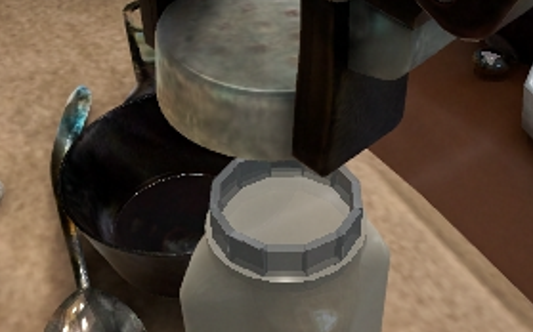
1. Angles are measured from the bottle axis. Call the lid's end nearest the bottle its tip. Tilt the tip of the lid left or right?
Right
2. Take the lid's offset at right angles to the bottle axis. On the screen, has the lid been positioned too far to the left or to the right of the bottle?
It has been positioned too far to the left.
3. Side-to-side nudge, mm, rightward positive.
4.6 mm
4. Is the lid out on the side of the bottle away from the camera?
No
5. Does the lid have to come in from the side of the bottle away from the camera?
No
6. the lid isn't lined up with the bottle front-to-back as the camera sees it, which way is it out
forward, toward the camera
